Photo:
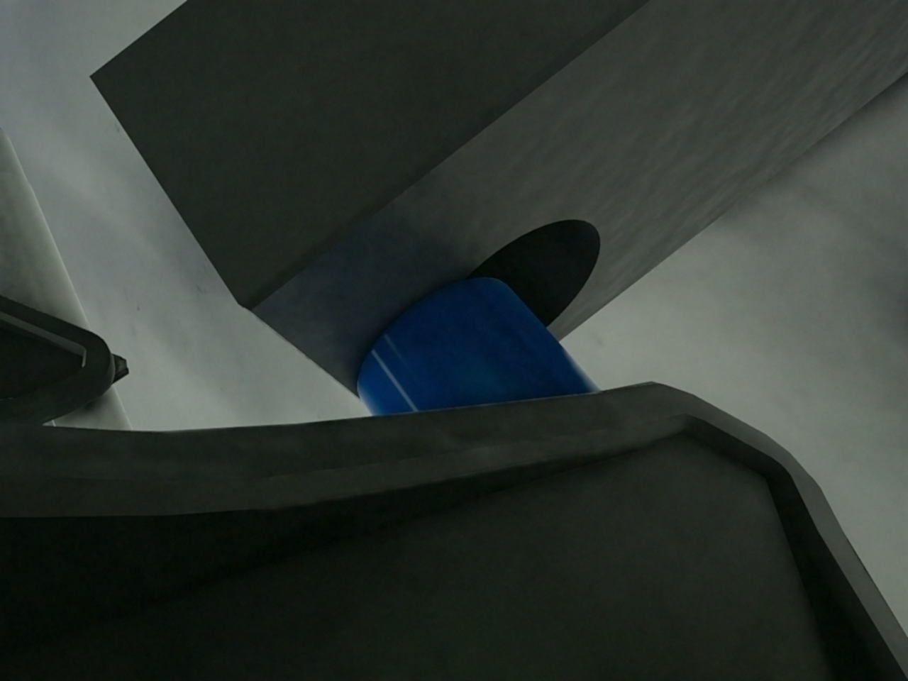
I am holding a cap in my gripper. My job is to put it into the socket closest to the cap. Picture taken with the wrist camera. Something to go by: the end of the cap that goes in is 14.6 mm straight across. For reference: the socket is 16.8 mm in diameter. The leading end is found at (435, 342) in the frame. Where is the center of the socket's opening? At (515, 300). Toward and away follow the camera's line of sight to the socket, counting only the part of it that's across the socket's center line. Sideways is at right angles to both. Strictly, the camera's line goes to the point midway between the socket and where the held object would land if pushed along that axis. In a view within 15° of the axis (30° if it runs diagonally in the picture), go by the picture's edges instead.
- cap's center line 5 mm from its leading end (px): (471, 391)
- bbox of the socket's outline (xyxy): [425, 219, 600, 373]

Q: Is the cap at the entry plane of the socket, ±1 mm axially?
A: yes
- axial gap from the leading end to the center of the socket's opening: 0.1 mm
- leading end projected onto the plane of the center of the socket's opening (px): (433, 341)

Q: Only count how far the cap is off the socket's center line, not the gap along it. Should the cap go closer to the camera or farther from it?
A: Farther

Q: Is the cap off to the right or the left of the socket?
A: It's off to the left.

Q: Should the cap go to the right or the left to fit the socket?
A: It should go to the right.
